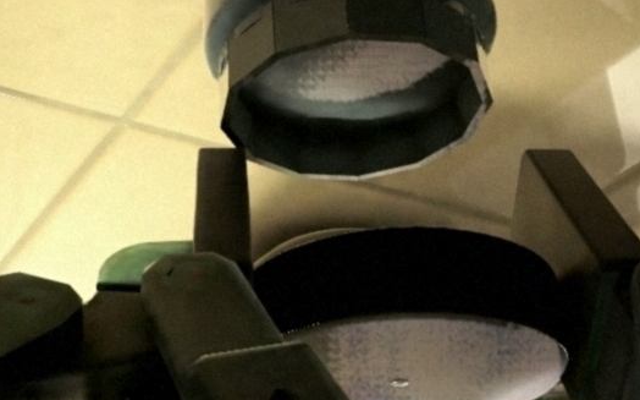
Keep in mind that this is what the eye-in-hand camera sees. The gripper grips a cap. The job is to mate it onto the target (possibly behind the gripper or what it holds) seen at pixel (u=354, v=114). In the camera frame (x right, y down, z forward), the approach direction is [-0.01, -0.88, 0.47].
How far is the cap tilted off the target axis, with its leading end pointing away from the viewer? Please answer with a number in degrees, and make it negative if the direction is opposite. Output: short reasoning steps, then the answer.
If it were straight, the cap would be seen about 67° from end-on
It's seen about 66° from end-on
Its back end leans 67 - 66 = 1° toward the viewer, so its leading end points away from the viewer
=> 1

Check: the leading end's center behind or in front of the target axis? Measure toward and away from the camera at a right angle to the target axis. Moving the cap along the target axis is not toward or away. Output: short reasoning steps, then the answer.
Leading end at (393, 298), target at (354, 114)
Gap along the axis ≈ 23.7 mm
Pushed straight on, it lands at (378, 153)
Its miss has a component of 40.6 px away from the viewer
Scale that way ≈ 3.56 px/mm
Offset = 40.6 / 3.56 = 11.4 mm
=> behind

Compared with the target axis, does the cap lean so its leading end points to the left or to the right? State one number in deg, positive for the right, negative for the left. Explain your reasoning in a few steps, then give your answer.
Leading end at (393, 298)
10 mm back along its center line: (398, 365)
If it were straight, that would be at (400, 365)
The difference has a component of 1.7 px to the left
At about 7.44 px/mm, that's 1.7 / 7.44 = 0.2 mm
Its back end leans asin(0.2 / 10) = 1° that way, so its leading end points to the right
=> 1
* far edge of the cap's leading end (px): (397, 354)
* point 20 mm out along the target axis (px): (366, 241)
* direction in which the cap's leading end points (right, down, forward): [0.02, -0.88, 0.47]
